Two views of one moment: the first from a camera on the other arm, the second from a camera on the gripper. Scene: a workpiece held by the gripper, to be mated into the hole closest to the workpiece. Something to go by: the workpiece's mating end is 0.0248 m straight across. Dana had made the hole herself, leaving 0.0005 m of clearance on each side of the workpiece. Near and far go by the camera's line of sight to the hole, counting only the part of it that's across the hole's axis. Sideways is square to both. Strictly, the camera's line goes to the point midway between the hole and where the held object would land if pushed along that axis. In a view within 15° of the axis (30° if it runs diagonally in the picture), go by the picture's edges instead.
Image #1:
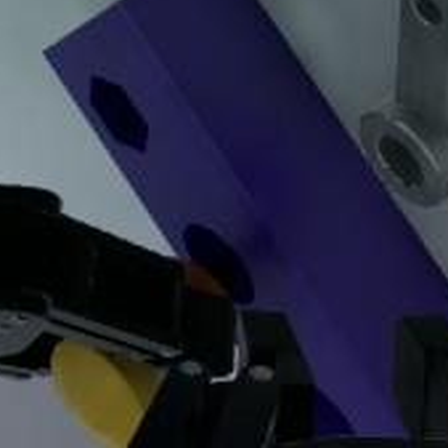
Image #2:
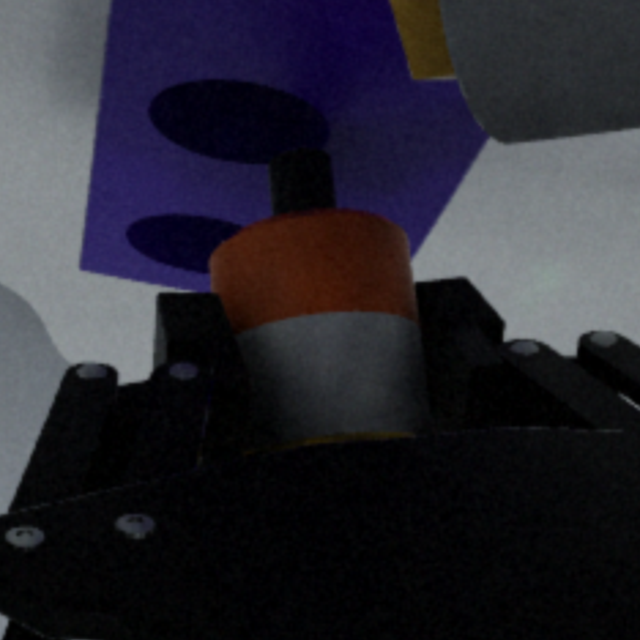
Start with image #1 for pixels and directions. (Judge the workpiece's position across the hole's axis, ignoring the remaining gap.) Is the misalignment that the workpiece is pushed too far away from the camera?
No
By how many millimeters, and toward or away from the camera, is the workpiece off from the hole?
8.8 mm toward the camera.
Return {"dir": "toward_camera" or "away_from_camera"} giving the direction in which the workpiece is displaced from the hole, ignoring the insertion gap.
{"dir": "toward_camera"}
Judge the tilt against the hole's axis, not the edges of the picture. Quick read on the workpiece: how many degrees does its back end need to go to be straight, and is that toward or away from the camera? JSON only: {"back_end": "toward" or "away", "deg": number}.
{"back_end": "away", "deg": 13}
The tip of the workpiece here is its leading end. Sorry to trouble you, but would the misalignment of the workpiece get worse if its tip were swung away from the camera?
Yes
